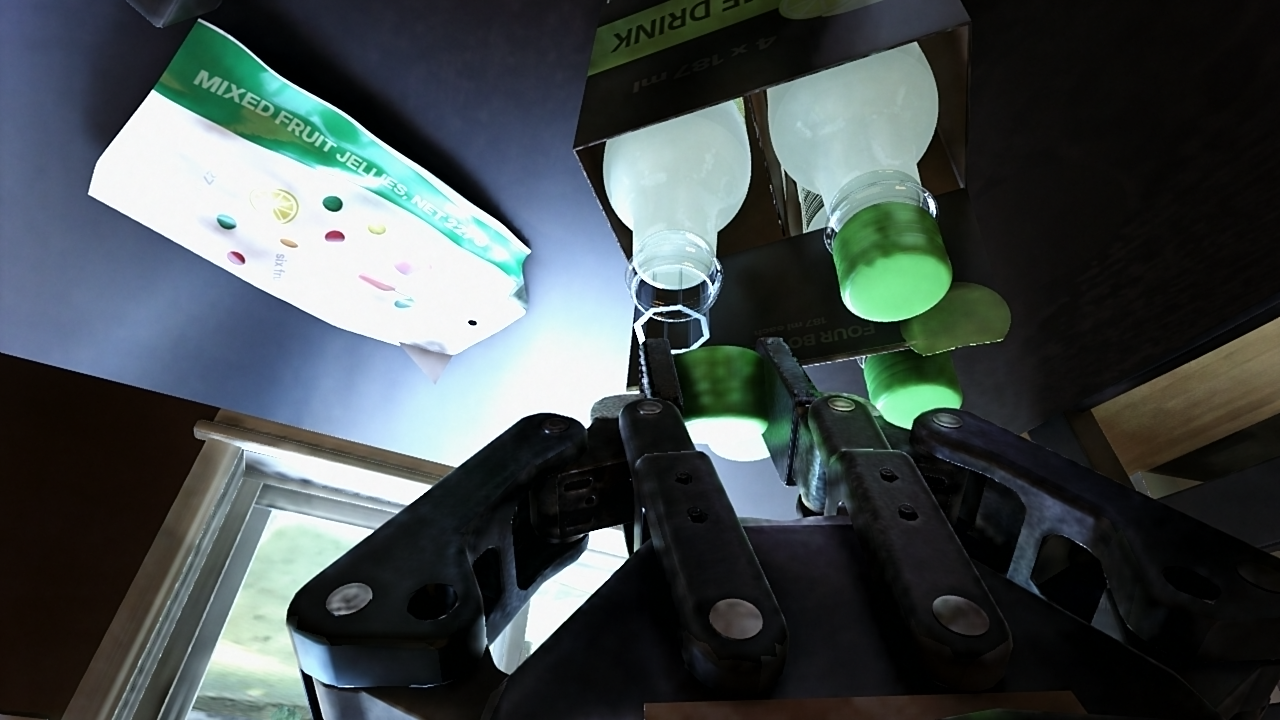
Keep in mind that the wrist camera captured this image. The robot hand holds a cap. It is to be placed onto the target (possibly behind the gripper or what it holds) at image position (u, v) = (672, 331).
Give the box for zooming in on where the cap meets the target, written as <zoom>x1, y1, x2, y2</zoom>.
<zoom>580, 240, 880, 540</zoom>
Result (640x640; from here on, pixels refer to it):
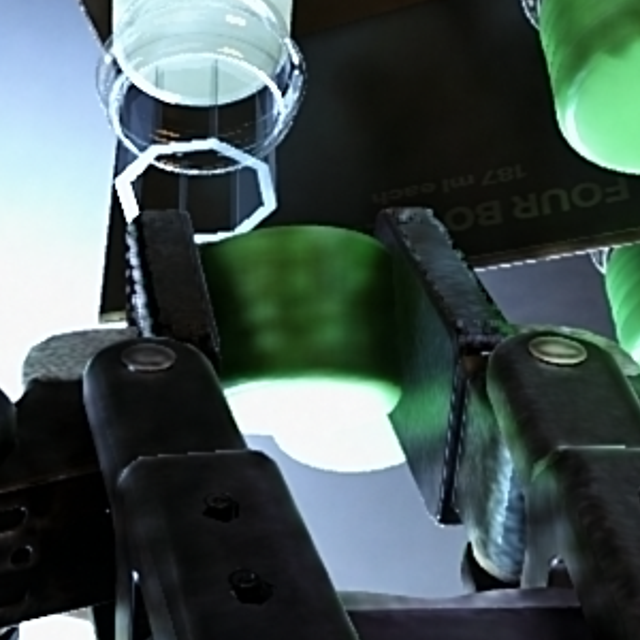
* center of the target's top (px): [196, 194]
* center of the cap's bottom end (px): [286, 265]
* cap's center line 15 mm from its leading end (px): [294, 386]
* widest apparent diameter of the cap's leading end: 216 px
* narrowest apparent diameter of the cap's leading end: 77 px
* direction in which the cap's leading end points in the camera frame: [-0.03, -0.93, 0.37]
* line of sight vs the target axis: 49°
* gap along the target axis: 12 mm
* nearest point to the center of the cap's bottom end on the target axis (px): [195, 269]
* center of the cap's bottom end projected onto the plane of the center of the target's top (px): [284, 188]
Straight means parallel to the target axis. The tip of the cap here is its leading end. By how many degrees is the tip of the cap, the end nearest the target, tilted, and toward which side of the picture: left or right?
3° to the left
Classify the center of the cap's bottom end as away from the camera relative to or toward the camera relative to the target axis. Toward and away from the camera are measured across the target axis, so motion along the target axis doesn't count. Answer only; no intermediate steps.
toward
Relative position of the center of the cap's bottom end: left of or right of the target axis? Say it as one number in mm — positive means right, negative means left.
11
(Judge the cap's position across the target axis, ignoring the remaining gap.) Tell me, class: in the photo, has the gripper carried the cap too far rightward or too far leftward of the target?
It has carried it too far rightward.
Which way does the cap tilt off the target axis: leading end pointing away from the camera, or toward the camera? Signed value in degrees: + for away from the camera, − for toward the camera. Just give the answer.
-17
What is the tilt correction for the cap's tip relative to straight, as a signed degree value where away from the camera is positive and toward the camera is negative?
+17°
